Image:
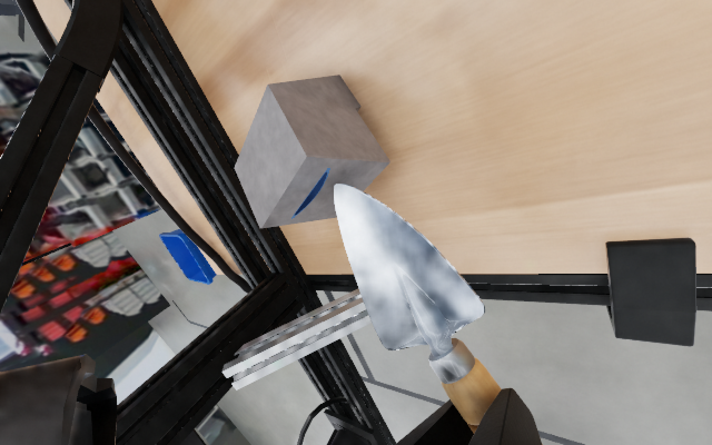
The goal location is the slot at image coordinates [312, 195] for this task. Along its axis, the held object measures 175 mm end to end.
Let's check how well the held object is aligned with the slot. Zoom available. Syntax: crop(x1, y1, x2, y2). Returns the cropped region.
crop(180, 65, 560, 445)
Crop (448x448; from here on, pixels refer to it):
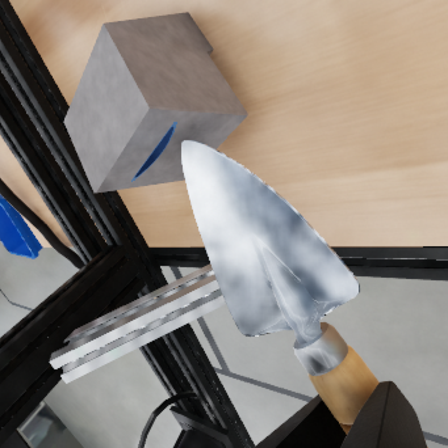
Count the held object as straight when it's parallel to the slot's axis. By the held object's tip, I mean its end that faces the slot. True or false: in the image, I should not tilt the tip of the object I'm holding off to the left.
True
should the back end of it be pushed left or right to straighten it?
left
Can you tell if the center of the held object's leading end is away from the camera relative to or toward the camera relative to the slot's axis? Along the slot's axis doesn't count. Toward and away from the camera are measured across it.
Toward
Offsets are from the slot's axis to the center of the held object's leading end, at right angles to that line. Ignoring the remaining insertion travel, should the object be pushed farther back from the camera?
Yes.
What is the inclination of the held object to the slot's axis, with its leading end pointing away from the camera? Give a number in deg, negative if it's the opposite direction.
-4
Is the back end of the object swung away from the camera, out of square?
Yes
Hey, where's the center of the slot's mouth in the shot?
(155, 154)
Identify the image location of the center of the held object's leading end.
(183, 141)
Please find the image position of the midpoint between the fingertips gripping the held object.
(372, 401)
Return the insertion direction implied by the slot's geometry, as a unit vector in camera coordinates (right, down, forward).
[-0.47, -0.83, 0.30]
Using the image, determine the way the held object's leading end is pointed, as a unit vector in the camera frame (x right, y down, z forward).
[-0.56, -0.80, 0.23]
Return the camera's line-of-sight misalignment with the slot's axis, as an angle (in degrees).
63 deg
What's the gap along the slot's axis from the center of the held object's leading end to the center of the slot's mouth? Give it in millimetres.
2.8 mm
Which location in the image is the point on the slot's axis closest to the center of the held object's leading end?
(158, 159)
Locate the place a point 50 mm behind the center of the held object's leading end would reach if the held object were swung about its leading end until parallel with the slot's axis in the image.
(251, 262)
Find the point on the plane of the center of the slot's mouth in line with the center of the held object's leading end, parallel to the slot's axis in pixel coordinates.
(179, 135)
